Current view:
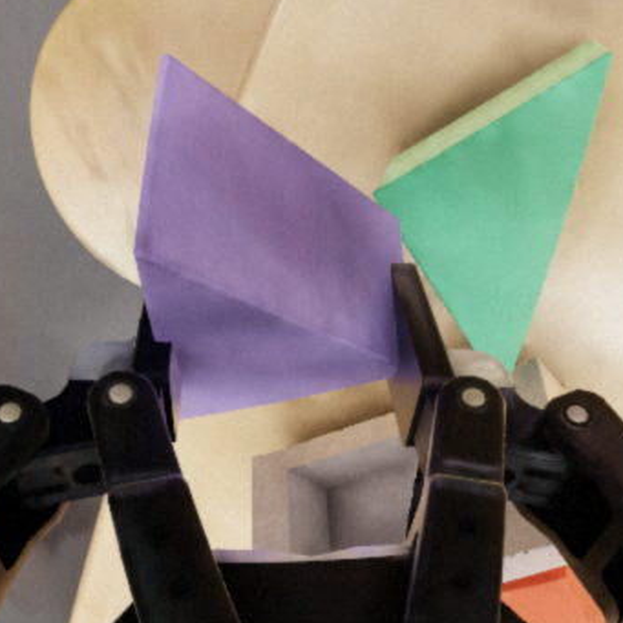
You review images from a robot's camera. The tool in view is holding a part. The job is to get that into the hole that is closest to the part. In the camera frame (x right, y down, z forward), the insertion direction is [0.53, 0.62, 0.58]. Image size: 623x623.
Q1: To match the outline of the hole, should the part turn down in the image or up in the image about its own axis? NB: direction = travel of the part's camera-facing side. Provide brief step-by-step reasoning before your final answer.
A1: Across its leading end, its midline runs from (280, 261) to (281, 402)
Matched to the hole, that would run from (271, 265) to (291, 400)
So it's rolled about 9° down in the image
Final answer: up
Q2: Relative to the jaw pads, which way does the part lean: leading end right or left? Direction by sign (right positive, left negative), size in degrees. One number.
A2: 44
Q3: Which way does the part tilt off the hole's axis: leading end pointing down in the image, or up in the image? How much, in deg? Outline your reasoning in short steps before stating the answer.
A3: Leading end at (281, 329)
50 mm back along its center line: (123, 263)
If it were straight, that would be at (139, 218)
The difference has a component of 46.4 px down in the image
At about 4.77 px/mm, that's 46.4 / 4.77 = 9.7 mm
Its back end leans asin(9.7 / 50) = 11° that way, so its leading end points up in the image
Final answer: 11° up
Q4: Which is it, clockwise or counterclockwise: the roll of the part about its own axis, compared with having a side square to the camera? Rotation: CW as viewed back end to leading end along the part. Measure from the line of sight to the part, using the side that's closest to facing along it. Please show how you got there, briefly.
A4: Across its leading end, its midline runs from (280, 261) to (281, 402)
Square to the camera, that would run from (308, 260) to (253, 399)
So it's rolled about 29° counterclockwise
Final answer: counterclockwise
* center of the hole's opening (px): (383, 494)
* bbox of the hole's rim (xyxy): [287, 405, 502, 571]
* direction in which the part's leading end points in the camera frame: [0.57, 0.44, 0.69]
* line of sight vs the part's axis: 44°
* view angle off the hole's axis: 34°
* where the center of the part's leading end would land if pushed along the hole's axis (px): (420, 429)
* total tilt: 12°
